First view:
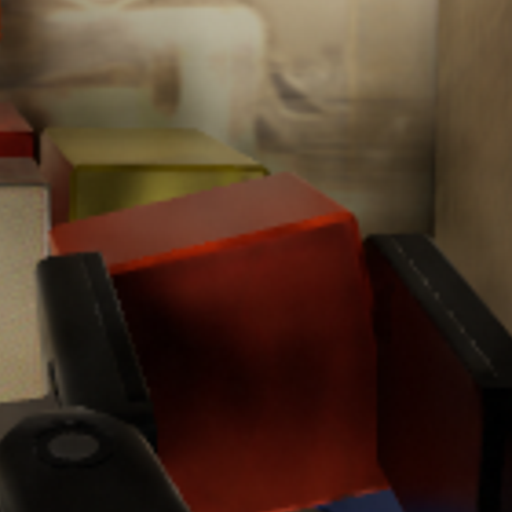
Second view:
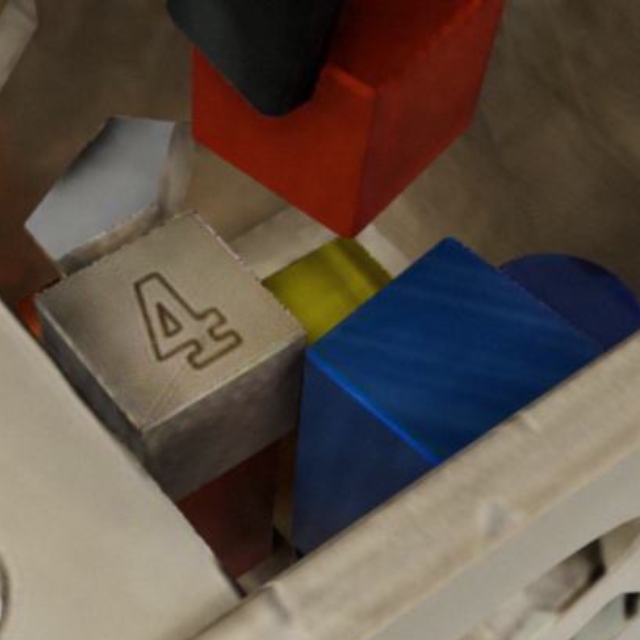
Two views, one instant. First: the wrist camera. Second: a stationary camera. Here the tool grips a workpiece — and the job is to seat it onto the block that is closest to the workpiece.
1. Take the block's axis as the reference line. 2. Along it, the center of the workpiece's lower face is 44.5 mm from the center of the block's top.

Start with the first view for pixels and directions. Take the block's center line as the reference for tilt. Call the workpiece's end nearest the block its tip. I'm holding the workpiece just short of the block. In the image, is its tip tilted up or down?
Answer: Up
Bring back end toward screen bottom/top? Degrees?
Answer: Toward screen top, 2°
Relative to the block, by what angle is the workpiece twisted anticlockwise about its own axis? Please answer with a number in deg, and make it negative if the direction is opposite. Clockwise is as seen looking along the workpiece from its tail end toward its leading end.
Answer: 14
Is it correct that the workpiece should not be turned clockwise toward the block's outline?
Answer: No
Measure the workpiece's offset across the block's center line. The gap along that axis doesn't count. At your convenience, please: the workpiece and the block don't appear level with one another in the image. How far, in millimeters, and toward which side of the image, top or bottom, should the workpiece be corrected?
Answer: Toward the bottom, 2 mm
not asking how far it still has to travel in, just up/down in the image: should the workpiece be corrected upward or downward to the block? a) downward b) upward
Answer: a
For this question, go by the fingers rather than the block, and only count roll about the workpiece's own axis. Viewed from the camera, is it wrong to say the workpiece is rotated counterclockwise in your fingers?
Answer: No
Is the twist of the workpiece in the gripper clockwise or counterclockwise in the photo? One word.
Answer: counterclockwise
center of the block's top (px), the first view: (168, 264)
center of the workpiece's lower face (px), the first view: (195, 317)
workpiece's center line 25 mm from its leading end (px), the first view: (236, 378)
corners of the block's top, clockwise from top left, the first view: (69, 163), (273, 165), (266, 364), (65, 362)
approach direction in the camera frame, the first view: [-0.01, -0.12, 0.99]
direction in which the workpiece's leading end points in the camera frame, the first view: [-0.01, -0.16, 0.99]
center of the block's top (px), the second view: (333, 315)
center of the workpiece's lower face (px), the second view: (331, 131)
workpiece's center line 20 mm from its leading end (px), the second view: (347, 20)
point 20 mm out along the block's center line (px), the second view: (343, 239)
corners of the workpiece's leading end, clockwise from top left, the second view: (187, 139), (315, 28), (475, 123), (349, 246)
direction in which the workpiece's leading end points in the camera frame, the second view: [0.03, 0.47, 0.88]
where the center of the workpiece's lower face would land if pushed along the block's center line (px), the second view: (311, 319)
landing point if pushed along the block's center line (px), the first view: (143, 253)
